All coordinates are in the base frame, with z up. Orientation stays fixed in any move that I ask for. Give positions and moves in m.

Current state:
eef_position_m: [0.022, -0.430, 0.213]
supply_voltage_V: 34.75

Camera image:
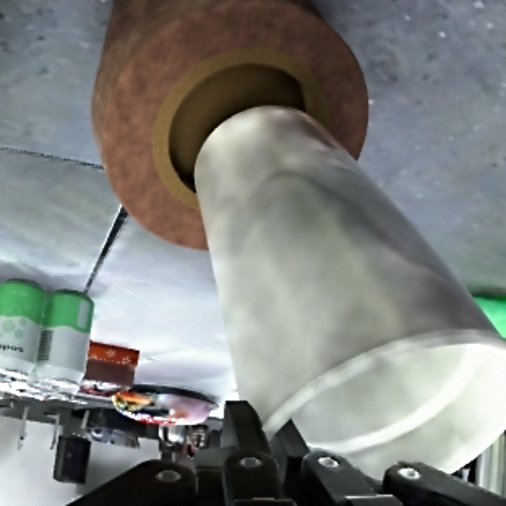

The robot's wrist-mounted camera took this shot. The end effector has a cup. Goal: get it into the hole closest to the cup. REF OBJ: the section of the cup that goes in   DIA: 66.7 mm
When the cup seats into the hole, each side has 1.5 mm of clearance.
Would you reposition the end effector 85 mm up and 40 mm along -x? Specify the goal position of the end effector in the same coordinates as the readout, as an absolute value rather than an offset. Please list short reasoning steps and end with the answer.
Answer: Now at [0.022, -0.430, 0.213]
Move by [-0.040, 0.000, 0.085]
x: 0.022 - 0.040 = -0.018
y: -0.430 + 0.000 = -0.430
z: 0.213 + 0.085 = 0.298
So: [-0.018, -0.430, 0.298]

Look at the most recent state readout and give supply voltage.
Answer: 34.75 V
